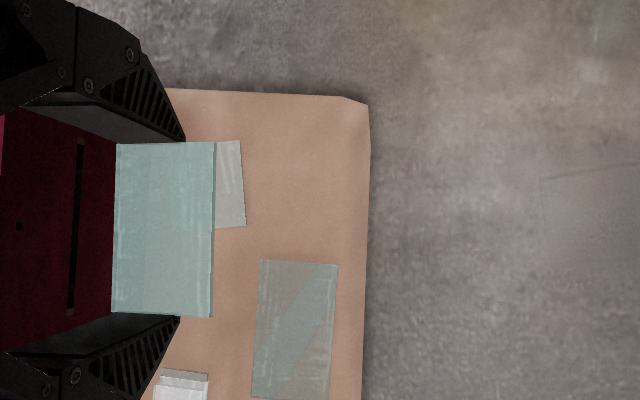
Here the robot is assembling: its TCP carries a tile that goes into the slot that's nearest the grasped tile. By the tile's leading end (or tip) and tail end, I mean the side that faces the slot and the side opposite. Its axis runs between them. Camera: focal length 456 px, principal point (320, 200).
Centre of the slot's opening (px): (75, 225)
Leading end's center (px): (116, 227)
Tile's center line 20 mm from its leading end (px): (158, 228)
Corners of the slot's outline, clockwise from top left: (77, 143), (84, 145), (73, 307), (66, 309)
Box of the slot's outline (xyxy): [66, 143, 84, 309]
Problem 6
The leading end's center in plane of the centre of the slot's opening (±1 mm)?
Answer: No
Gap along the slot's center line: 22.2 mm
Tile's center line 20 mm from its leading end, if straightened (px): (160, 229)
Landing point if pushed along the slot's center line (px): (67, 225)
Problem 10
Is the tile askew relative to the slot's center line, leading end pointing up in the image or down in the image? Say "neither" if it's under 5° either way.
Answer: neither
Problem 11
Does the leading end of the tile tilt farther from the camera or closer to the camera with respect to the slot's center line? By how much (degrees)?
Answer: 6° farther
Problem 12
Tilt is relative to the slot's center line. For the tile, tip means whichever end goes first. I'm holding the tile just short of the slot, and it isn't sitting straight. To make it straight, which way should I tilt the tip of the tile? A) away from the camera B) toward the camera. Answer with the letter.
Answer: B
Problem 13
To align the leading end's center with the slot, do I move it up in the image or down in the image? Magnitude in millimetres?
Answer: 0.1 mm down
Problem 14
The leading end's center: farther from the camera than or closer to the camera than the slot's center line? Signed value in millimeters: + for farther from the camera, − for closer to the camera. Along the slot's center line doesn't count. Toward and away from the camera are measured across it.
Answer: -5.6
